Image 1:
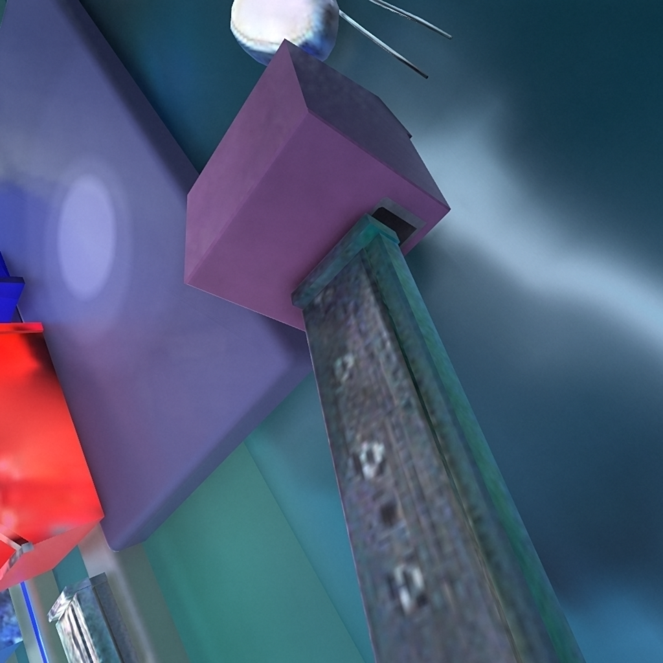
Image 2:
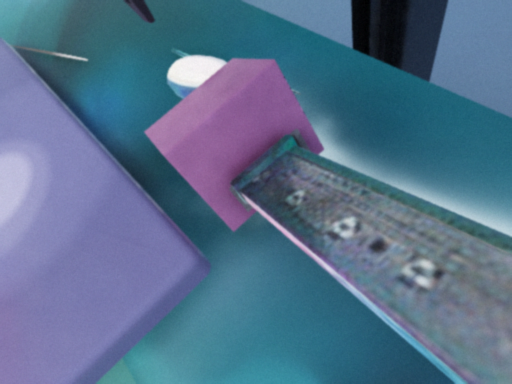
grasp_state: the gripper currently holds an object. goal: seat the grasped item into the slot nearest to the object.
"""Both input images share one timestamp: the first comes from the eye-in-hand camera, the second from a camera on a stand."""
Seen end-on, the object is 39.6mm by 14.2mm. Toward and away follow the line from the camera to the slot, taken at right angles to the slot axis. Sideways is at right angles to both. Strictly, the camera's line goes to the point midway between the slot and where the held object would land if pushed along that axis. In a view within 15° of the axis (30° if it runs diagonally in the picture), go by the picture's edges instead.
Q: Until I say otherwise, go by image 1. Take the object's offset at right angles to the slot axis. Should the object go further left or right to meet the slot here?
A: right
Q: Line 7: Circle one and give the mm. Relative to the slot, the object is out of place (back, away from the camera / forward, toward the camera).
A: Forward, toward the camera, 3.0 mm
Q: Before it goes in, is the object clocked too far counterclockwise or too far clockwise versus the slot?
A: clockwise
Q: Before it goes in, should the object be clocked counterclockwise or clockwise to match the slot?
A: counterclockwise
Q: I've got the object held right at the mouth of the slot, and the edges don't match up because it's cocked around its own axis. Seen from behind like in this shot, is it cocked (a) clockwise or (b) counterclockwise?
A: a
